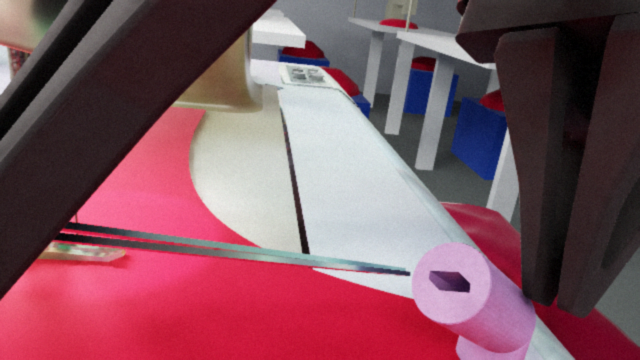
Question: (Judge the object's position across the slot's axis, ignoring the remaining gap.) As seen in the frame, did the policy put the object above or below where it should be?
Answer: Below
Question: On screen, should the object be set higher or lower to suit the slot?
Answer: higher
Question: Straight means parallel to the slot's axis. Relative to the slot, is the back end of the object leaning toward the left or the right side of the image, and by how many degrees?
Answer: Toward the left side, 10 degrees
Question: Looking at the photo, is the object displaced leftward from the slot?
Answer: Yes
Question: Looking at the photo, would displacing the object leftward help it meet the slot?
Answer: No
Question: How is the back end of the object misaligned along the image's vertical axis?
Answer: Tilted down
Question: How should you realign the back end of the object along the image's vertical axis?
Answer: Tilt it up
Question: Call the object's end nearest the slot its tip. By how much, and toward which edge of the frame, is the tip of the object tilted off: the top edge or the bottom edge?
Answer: 11° toward the top edge
